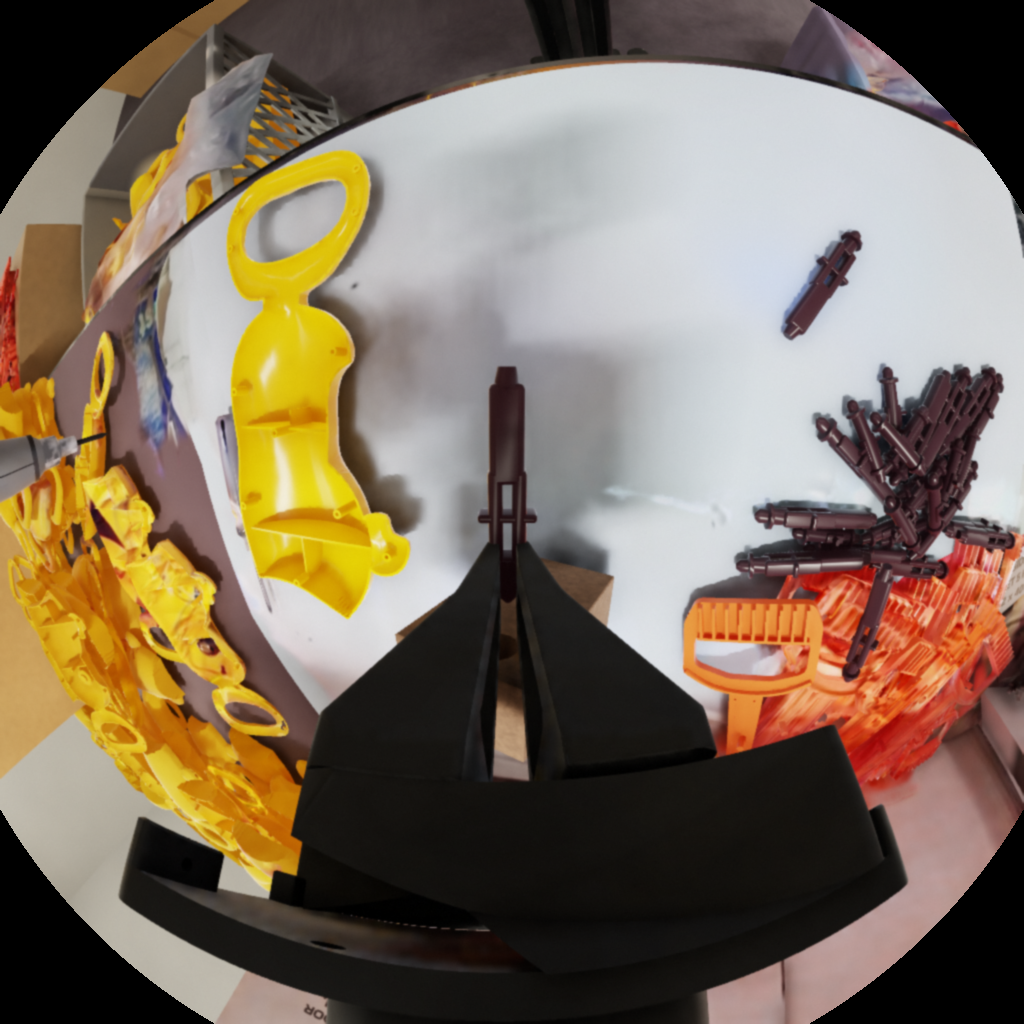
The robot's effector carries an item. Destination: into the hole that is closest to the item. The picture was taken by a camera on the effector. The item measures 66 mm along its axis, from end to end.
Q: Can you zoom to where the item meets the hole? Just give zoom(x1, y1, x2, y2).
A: zoom(400, 450, 700, 750)
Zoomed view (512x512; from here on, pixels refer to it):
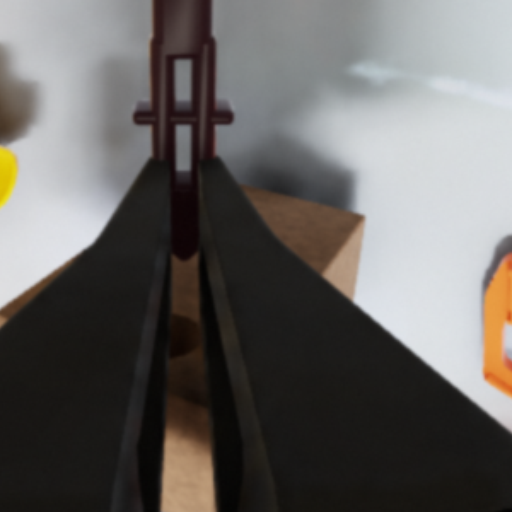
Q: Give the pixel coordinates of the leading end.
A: (184, 257)
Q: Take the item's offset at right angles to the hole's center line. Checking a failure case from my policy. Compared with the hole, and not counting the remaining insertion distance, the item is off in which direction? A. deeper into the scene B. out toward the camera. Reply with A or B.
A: A
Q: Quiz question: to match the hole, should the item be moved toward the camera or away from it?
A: Toward it
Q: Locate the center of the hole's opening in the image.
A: (167, 334)
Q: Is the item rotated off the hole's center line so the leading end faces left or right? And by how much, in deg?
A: Right, 1°
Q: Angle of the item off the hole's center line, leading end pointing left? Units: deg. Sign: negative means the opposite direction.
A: -1
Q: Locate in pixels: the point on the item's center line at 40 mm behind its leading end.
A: (182, 31)
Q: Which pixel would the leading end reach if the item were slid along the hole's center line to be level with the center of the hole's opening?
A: (183, 325)
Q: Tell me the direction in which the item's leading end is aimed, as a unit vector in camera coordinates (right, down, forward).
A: [0.00, 0.94, 0.35]
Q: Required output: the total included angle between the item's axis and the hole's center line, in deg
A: 1°
